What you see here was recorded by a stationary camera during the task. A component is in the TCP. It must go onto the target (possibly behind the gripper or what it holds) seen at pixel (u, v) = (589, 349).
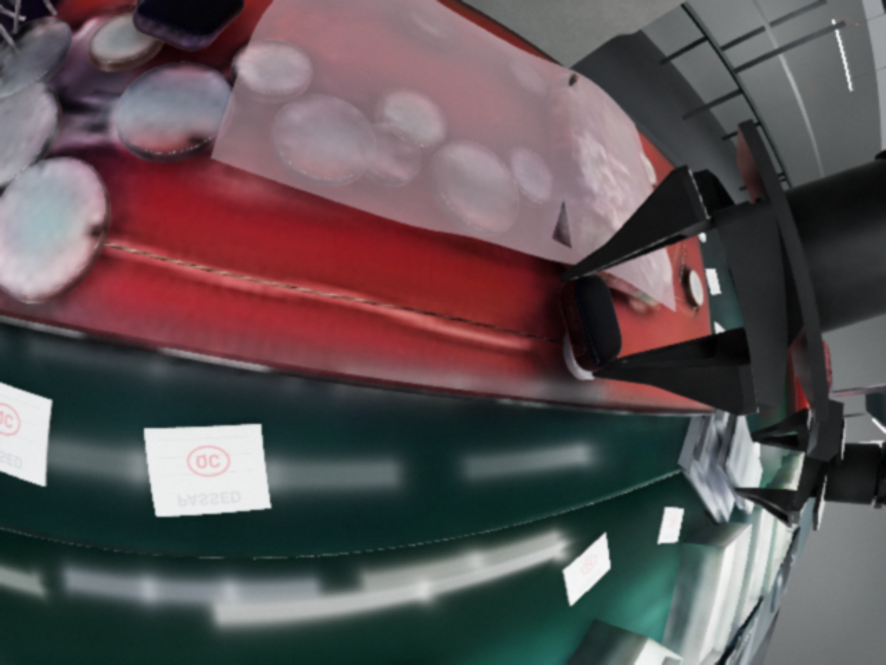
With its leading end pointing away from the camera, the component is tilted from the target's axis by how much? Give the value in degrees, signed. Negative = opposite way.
-7

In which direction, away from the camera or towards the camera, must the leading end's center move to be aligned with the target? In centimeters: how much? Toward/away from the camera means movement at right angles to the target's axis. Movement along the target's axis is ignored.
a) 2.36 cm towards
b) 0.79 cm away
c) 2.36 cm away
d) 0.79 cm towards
b

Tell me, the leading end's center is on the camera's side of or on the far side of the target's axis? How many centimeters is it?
Camera's side, 0.79 cm
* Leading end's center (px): (582, 323)
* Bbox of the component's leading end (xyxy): [552, 279, 606, 373]
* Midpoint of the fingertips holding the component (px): (581, 324)
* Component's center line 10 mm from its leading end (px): (599, 319)
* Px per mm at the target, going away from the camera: 1.1
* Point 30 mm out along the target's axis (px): (640, 340)
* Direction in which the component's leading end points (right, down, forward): [-0.63, 0.18, 0.76]
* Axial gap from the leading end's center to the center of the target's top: 0.39 cm
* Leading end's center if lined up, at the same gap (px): (596, 348)
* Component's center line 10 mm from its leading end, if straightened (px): (598, 319)
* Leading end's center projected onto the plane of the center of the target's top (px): (575, 324)
